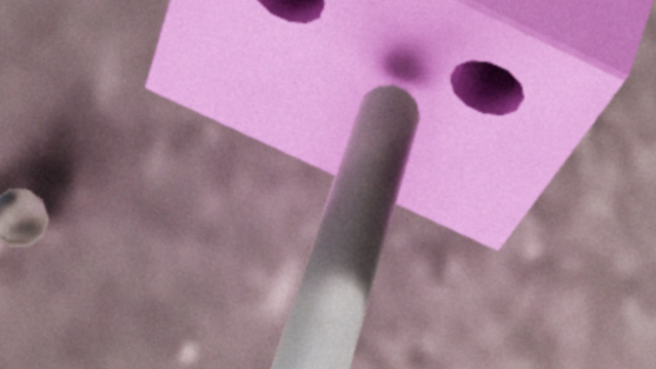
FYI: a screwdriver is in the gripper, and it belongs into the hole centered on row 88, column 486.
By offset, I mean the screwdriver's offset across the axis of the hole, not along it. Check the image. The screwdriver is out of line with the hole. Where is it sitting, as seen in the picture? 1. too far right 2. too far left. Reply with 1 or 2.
2
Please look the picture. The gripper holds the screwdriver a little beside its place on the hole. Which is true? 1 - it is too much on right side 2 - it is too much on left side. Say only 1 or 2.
2
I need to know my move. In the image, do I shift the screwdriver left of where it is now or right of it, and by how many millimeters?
Right of it, 7.0 mm
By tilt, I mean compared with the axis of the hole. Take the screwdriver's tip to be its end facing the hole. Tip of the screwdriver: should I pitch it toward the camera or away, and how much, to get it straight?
Toward, 11.1°
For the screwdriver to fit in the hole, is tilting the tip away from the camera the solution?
No
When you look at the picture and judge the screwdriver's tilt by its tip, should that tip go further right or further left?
The tip should go further right.
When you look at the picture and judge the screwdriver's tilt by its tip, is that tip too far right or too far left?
The tip is too far left.
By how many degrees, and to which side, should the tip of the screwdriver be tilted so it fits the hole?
4.4° to the right
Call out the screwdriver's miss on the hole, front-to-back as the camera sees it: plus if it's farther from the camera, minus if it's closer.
+2.2 mm
